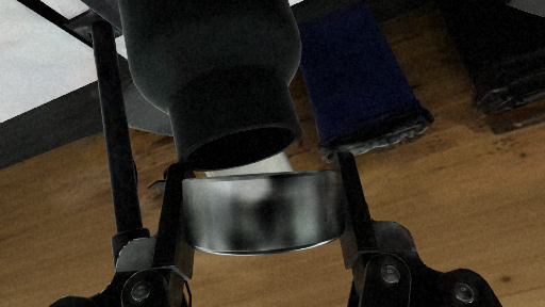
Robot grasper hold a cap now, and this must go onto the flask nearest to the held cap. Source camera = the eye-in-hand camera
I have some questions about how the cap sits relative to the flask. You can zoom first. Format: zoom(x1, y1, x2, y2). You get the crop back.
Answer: zoom(120, 20, 380, 280)
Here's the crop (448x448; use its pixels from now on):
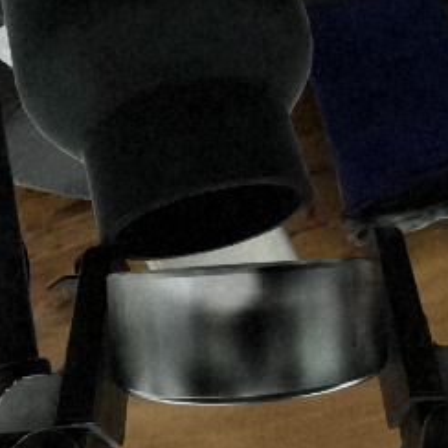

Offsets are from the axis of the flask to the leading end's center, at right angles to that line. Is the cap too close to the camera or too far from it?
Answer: Too close

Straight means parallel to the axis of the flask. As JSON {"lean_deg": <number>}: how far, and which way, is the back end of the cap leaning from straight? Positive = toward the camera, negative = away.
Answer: {"lean_deg": -13}

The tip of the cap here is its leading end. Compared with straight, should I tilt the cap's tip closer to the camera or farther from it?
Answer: Farther from the camera.

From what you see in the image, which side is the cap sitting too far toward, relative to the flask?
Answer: The right

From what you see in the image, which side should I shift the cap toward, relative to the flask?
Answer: The left

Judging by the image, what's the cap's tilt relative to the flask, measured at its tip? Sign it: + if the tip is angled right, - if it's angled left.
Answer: 12°

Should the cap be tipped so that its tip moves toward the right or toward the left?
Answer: Its tip should move toward the left.
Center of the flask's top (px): x=211, y=225
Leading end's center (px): x=245, y=264
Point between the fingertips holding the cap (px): x=244, y=241
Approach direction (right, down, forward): [-0.27, -0.93, 0.26]
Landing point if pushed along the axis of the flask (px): x=231, y=214
